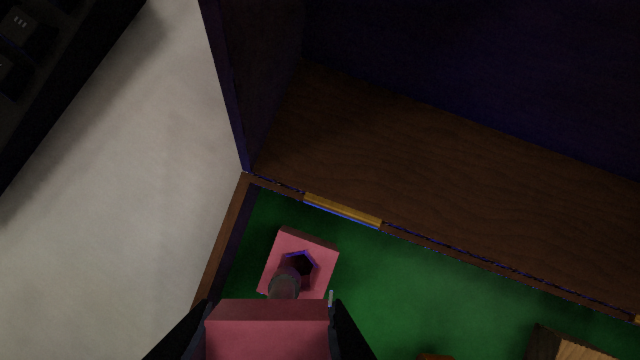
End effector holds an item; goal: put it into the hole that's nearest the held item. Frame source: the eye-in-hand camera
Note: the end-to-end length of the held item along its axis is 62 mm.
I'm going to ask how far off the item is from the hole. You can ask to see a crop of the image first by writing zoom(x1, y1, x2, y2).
zoom(210, 230, 340, 360)
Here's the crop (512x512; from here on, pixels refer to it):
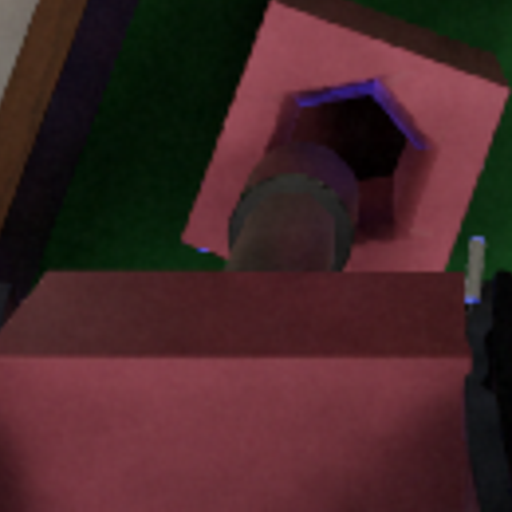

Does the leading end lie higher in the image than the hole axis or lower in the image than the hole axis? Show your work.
Leading end at (302, 198), hole at (346, 166)
Gap along the axis ≈ 2.0 mm
Pushed straight in, it lands at (303, 194)
Its miss has a component of 28.2 px toward the bottom of the picture
Scale that way ≈ 10.0 px/mm
Offset = 28.2 / 10.0 = 2.8 mm
Answer: lower

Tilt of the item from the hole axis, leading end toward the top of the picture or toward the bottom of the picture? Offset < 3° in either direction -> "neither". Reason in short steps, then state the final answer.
Leading end at (302, 198)
50 mm back along its center line: (245, 379)
If it were straight, that would be at (254, 363)
The difference has a component of 16.9 px toward the bottom of the picture
At about 14.88 px/mm, that's 16.9 / 14.88 = 1.1 mm
Its back end leans asin(1.1 / 50) = 1° that way, so its leading end points toward the top of the picture
Answer: neither

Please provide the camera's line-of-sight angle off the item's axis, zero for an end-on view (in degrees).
14

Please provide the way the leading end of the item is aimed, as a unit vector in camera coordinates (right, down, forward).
[-0.01, 0.00, 1.00]

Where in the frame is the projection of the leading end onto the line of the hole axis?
(345, 170)
